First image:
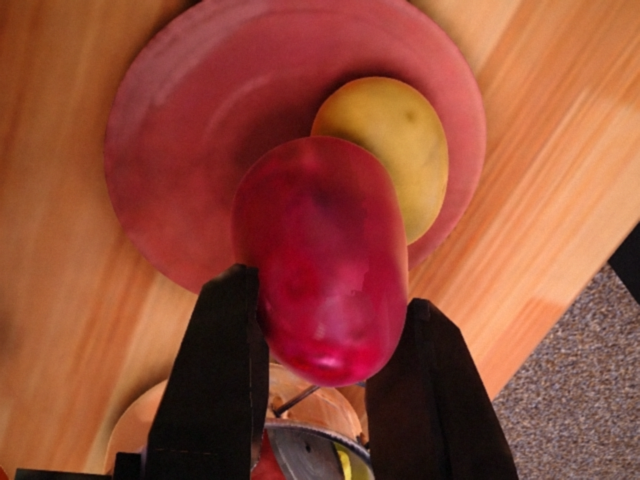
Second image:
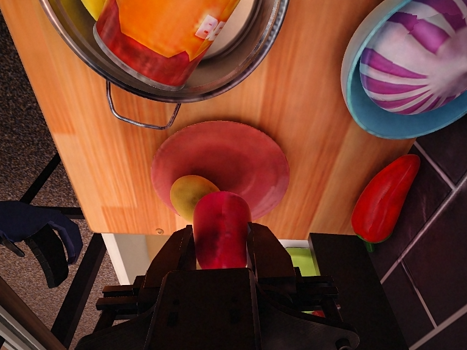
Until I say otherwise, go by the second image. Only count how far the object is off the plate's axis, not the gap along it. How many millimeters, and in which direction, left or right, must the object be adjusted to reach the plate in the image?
3 mm, left
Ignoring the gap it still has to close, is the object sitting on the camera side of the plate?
No
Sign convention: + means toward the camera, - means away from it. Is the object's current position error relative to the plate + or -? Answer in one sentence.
The error is -.
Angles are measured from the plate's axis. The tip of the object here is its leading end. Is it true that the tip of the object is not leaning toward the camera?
Yes
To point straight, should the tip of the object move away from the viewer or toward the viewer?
toward
